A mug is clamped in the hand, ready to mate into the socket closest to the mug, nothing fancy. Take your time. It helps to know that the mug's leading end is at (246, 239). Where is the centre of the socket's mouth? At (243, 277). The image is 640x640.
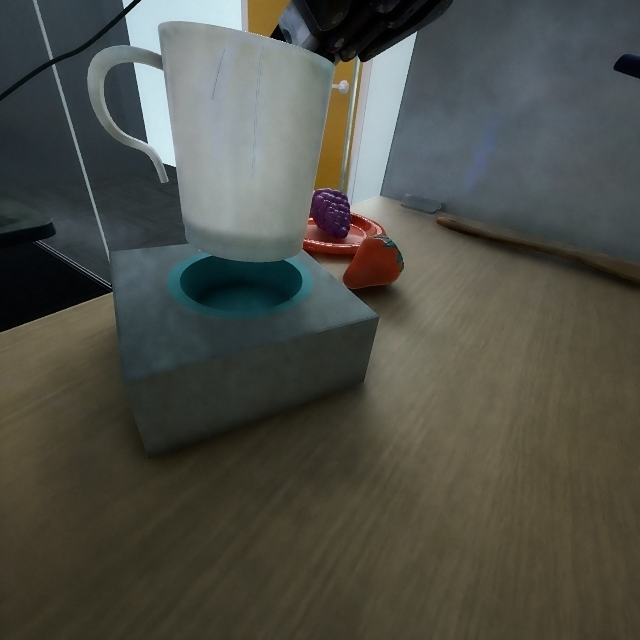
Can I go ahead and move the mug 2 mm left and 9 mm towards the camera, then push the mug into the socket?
No. Swing the mug's upper end 4° left and 3° towards the camera, pivoting on its bottom. Then make that move, and guide it straight in.
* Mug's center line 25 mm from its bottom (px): (248, 193)
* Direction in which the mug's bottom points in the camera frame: [-0.16, 0.85, 0.51]
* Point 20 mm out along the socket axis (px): (242, 244)
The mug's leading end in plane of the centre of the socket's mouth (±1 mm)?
No
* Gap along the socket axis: 19 mm
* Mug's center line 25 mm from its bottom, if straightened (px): (244, 193)
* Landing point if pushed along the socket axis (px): (247, 270)
